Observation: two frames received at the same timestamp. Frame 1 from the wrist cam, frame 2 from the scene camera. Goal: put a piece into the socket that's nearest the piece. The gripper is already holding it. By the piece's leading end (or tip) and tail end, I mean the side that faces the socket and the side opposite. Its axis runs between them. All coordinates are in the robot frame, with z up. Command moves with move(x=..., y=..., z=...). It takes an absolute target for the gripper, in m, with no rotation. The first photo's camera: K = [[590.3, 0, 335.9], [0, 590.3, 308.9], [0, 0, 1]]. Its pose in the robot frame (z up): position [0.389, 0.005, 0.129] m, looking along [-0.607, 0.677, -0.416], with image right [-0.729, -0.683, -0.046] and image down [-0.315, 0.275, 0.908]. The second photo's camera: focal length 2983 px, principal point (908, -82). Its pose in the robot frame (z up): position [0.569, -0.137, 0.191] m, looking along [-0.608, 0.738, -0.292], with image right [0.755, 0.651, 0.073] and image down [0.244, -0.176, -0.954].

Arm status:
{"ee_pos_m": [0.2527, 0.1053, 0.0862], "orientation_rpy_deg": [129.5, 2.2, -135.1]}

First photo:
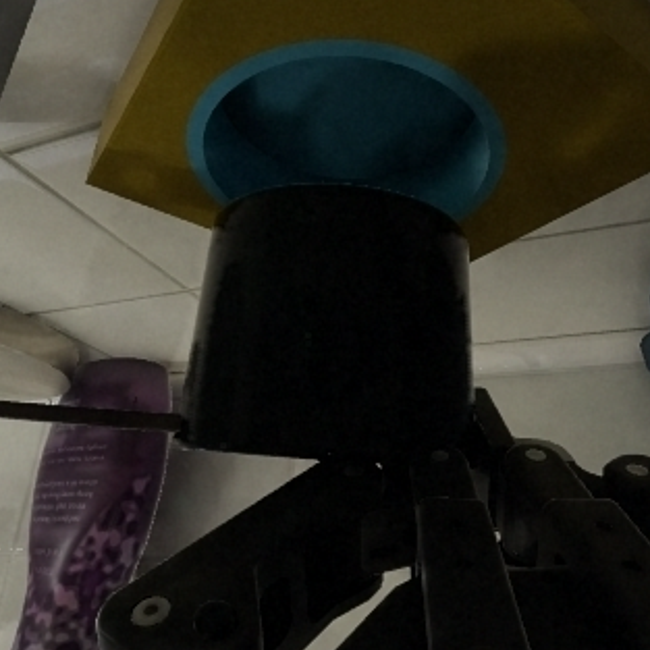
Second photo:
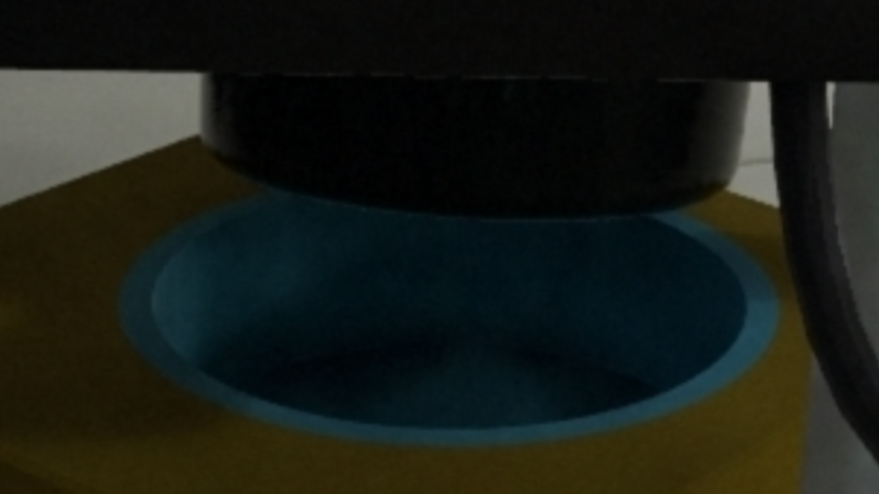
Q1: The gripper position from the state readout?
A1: [0.2527, 0.1053, 0.0862]
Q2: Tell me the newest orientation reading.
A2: [129.5, 2.2, -135.1]
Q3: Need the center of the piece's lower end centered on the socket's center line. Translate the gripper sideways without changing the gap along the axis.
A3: move(x=0.2615, y=0.0951, z=0.0862)
